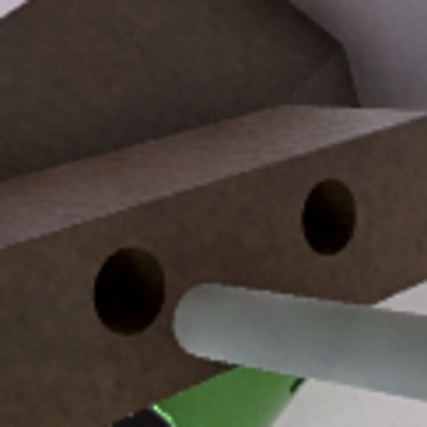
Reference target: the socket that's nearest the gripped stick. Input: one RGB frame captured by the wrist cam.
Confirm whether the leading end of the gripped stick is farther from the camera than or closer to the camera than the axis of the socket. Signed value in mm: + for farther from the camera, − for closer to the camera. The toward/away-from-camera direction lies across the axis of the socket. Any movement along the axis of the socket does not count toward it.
+4
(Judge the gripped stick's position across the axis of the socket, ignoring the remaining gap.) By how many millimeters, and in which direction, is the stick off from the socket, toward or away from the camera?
4 mm away from the camera
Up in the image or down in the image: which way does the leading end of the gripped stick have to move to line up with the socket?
Up
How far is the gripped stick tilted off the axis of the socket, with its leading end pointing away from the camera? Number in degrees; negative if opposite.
+8
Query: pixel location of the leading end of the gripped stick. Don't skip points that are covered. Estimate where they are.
(202, 319)
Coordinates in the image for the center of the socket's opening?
(130, 291)
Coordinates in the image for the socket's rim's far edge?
(165, 296)
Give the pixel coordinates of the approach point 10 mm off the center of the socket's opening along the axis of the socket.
(194, 300)
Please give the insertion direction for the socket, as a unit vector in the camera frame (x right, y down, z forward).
[-0.84, -0.09, 0.53]
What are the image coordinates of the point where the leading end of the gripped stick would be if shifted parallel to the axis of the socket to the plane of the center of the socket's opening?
(156, 312)
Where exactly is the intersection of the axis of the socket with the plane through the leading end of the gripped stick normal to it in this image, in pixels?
(177, 297)
